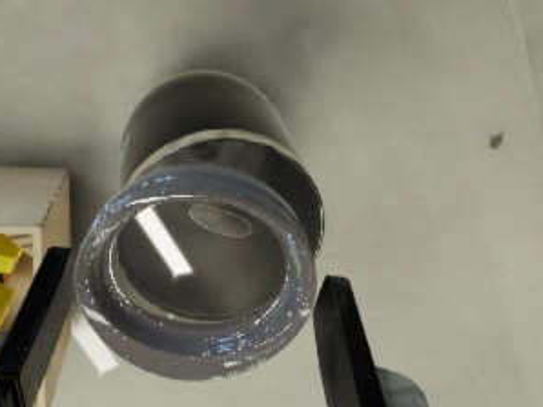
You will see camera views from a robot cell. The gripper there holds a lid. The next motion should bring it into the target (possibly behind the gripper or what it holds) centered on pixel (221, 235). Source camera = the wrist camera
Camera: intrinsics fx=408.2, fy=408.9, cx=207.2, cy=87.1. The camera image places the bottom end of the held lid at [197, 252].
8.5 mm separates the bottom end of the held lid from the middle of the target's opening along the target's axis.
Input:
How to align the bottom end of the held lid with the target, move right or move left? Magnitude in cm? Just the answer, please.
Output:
right, 0.96 cm
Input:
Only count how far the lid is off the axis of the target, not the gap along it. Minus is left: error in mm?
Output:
-9.6 mm
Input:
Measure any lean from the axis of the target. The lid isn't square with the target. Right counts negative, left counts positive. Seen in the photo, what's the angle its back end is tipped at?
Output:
7.8°
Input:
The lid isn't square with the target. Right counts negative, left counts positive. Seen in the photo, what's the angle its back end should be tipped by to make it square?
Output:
-7.8°
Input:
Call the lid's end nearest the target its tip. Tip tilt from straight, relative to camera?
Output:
5.6° toward the camera.
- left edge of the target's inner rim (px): [119, 253]
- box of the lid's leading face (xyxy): [92, 162, 304, 324]
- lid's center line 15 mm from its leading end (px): [195, 288]
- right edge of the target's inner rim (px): [321, 217]
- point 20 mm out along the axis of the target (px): [229, 273]
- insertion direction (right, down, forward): [-0.10, -0.27, 0.96]
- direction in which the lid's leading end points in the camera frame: [0.03, -0.38, 0.92]
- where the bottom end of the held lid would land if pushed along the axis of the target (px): [195, 237]
